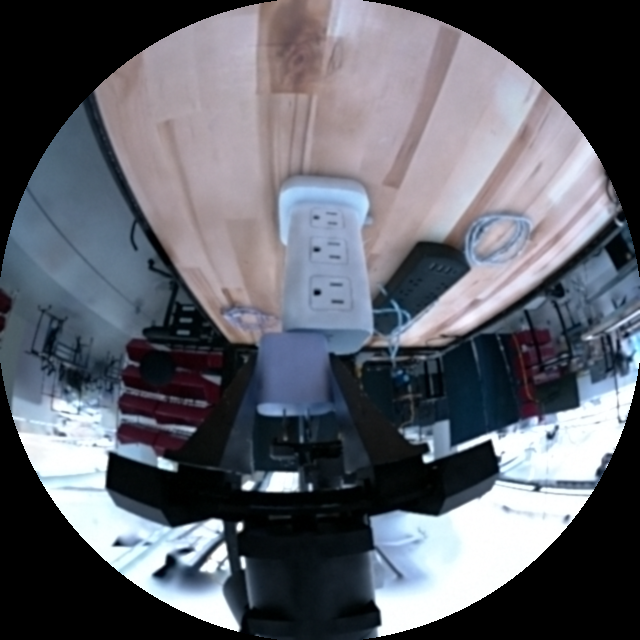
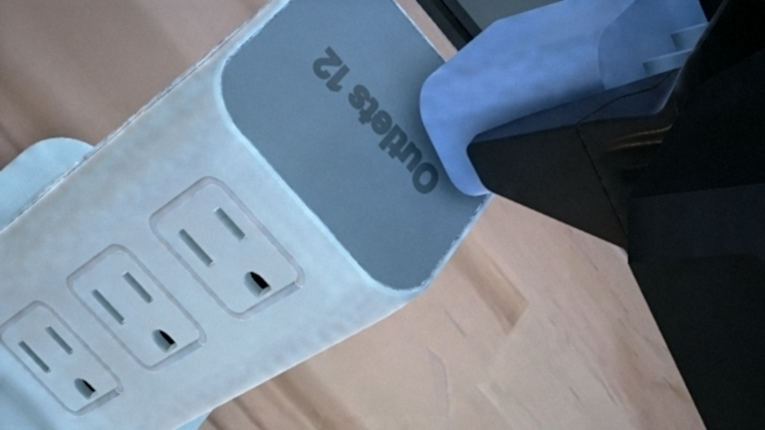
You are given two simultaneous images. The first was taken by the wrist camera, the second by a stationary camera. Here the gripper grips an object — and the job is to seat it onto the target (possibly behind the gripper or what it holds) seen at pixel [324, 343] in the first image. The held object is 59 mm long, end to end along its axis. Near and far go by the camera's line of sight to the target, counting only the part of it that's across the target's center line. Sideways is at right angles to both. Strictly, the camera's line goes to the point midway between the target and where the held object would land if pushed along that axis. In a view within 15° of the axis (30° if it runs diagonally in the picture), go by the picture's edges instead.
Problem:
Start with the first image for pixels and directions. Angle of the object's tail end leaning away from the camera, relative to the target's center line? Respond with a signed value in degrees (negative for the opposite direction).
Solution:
-14
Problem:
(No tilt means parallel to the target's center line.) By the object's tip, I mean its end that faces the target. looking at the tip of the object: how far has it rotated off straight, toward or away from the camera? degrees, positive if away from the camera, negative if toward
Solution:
+14°
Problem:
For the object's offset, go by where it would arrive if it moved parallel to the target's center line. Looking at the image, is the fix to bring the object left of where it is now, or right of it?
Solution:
The fix is to bring it right.
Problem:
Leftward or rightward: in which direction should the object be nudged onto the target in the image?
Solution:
Rightward
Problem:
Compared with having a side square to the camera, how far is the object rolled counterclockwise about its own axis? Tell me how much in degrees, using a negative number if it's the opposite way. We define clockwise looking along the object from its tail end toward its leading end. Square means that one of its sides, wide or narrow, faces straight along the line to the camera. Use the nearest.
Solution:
-6
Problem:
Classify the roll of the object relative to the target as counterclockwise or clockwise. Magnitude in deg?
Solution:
clockwise, 6°
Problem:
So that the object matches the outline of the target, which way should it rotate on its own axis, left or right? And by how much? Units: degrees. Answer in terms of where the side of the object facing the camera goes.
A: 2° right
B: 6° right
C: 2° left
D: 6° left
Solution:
D
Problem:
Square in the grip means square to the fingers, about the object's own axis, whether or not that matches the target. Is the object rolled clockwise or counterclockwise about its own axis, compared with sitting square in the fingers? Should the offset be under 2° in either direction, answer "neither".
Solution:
clockwise
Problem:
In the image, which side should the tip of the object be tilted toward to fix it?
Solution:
Right
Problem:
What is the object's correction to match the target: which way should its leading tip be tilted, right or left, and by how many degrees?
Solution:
Right, 4 degrees
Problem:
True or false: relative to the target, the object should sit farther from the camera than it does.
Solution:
True
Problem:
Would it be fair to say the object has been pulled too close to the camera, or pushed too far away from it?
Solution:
pulled
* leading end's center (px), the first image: (292, 344)
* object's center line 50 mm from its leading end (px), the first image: (296, 422)
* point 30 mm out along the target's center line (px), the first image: (325, 384)
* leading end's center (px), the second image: (487, 105)
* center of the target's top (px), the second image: (373, 121)
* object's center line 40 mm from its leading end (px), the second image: (651, 65)
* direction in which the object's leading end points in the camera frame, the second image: [-0.72, 0.14, 0.68]
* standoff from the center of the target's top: 0.006 m
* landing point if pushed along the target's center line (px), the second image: (469, 117)
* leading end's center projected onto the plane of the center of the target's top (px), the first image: (292, 335)
